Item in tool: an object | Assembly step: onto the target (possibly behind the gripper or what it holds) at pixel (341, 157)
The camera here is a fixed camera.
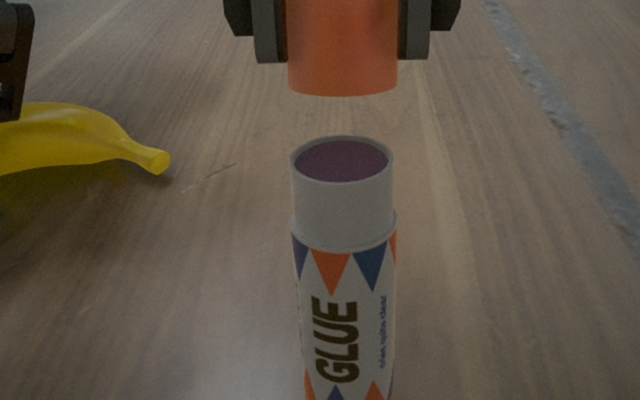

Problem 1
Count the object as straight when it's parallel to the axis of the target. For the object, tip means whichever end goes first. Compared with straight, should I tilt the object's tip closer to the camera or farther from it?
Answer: Farther from the camera.
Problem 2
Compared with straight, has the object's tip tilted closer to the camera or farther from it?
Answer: Closer to the camera.
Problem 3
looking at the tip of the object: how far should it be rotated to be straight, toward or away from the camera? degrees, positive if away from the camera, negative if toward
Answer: +9.9°
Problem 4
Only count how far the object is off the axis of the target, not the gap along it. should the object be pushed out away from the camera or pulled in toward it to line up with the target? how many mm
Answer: pulled in toward the camera, 15.8 mm
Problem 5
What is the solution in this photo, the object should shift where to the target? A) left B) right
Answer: A
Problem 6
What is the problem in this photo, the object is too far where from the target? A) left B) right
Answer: B
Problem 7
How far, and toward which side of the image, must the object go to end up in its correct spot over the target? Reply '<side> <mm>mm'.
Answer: left 0.9mm
